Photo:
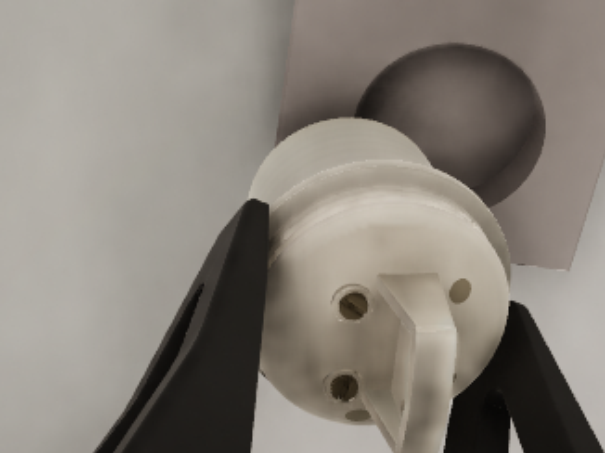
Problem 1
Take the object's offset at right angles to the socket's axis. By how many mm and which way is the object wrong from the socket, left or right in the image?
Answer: 24.3 mm left
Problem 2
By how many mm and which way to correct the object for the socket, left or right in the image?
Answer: 24.3 mm right
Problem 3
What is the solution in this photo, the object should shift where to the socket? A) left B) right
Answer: B
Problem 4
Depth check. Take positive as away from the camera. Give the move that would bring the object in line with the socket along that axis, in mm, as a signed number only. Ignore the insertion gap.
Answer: -8.1
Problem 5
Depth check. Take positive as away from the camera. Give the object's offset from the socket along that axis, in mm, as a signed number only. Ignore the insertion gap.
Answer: +8.1
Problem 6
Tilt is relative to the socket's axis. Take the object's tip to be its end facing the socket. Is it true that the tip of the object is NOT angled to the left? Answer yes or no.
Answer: no
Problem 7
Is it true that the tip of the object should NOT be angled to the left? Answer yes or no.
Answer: yes
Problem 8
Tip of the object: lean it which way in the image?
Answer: Right
